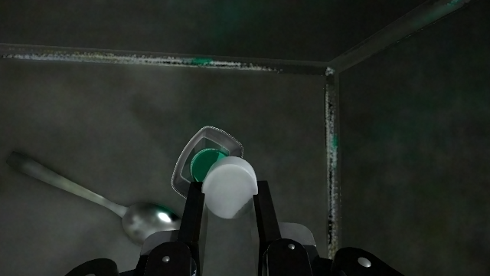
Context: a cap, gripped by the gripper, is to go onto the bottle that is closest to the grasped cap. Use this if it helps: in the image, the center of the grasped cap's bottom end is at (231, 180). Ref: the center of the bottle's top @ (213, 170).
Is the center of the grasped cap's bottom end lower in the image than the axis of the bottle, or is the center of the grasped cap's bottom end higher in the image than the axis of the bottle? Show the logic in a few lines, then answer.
Leading end at (231, 180), bottle at (213, 170)
Gap along the axis ≈ 5.1 mm
Pushed straight on, it lands at (229, 179)
Its miss has a component of 9.2 px toward the bottom of the picture
Scale that way ≈ 2.07 px/mm
Offset = 9.2 / 2.07 = 4.4 mm
Answer: lower
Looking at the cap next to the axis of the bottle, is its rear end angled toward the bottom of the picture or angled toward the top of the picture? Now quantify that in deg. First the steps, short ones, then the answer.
Leading end at (231, 180)
10 mm back along its center line: (230, 186)
If it were straight, that would be at (235, 183)
The difference has a component of 3.1 px toward the bottom of the picture
At about 2.31 px/mm, that's 3.1 / 2.31 = 1.3 mm
Its rear end leans asin(1.3 / 10) = 7° that way, so its leading end points toward the top of the picture
Answer: 7 degrees down
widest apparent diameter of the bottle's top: 43 px
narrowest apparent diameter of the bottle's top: 41 px
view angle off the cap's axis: 15 degrees
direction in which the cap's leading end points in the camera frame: [-0.01, -0.11, 0.99]
